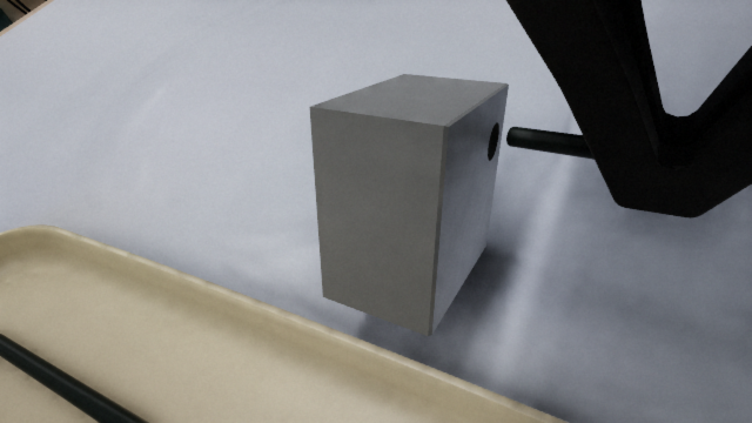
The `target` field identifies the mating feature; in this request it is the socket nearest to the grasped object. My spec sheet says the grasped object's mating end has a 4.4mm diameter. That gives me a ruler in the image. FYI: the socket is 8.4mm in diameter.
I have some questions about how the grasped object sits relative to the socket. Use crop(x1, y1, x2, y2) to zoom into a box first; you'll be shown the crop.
crop(460, 60, 580, 180)
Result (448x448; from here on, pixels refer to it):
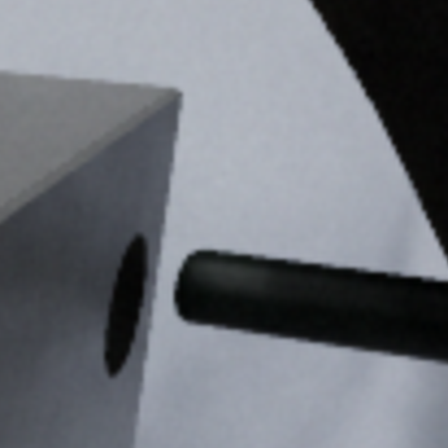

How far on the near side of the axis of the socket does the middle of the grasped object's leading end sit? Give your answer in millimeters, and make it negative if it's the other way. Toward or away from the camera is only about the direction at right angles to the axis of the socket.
-1.7

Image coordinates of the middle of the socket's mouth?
(126, 306)

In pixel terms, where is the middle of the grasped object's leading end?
(179, 283)

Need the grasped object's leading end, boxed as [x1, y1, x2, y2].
[169, 246, 189, 320]

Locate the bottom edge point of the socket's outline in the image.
(112, 377)

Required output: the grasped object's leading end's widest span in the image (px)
76 px

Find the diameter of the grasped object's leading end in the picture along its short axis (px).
15 px

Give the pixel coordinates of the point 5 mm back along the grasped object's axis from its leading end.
(266, 296)

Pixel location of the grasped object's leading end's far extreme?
(186, 285)

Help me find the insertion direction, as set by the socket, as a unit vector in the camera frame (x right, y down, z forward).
[-0.88, -0.22, 0.43]

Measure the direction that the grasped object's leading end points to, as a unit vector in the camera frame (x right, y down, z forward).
[-0.87, -0.22, 0.44]

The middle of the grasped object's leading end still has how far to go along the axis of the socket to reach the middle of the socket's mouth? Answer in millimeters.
2.5 mm

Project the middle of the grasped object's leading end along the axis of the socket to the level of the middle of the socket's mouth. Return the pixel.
(138, 277)

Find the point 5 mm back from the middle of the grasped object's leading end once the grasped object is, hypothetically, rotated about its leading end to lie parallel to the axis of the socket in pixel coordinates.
(266, 296)

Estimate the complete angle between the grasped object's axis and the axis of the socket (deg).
1 degree
